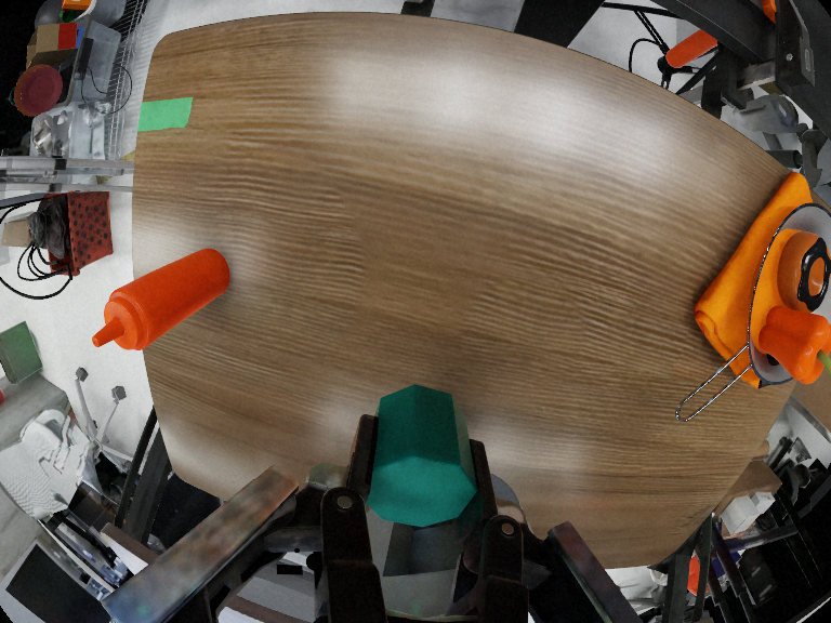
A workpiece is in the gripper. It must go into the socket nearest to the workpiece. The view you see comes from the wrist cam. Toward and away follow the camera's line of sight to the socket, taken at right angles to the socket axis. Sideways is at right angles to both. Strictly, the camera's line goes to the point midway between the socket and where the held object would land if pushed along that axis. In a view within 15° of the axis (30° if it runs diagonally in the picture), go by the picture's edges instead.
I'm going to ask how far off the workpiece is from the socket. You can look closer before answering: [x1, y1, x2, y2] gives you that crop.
[280, 303, 600, 623]
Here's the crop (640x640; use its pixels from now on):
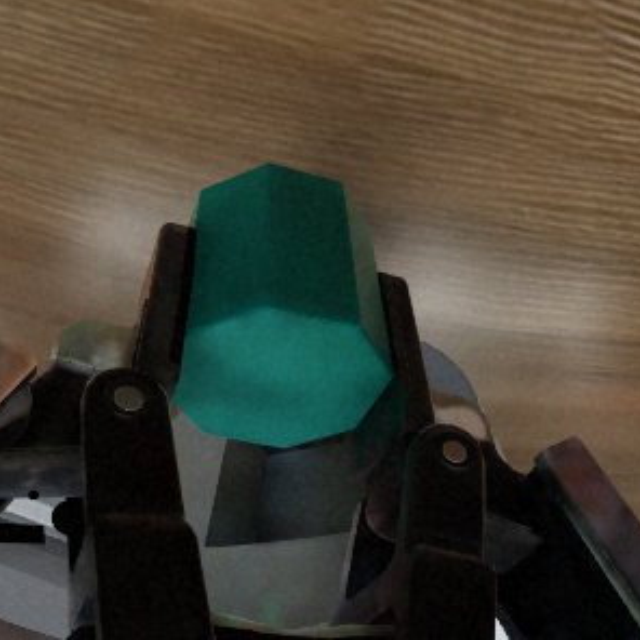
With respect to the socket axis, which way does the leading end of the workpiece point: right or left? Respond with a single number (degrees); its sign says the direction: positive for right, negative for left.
3
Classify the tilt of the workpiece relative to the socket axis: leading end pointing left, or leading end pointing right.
right
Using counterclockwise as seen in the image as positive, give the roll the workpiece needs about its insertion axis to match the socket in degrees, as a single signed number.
-5
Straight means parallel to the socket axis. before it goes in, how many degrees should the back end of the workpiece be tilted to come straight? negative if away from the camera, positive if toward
-3°
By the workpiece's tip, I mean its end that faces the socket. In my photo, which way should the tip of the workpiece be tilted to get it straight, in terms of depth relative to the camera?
Toward the camera
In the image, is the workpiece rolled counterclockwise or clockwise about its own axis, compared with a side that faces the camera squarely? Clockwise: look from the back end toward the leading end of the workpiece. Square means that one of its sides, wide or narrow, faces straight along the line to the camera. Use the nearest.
clockwise
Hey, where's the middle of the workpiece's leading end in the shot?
[316, 360]
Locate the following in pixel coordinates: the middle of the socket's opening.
[294, 464]
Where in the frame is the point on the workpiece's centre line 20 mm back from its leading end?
[272, 301]
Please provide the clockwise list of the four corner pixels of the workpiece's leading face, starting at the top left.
[276, 306], [350, 280], [367, 426], [275, 451]
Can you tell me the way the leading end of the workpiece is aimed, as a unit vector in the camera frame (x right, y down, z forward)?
[0.45, 0.83, 0.33]
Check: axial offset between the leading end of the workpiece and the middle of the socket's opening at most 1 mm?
no
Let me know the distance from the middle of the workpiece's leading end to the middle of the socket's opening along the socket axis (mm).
31
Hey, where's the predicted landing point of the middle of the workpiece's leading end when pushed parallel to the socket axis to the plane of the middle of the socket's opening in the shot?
[369, 440]
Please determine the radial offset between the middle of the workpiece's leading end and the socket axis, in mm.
19
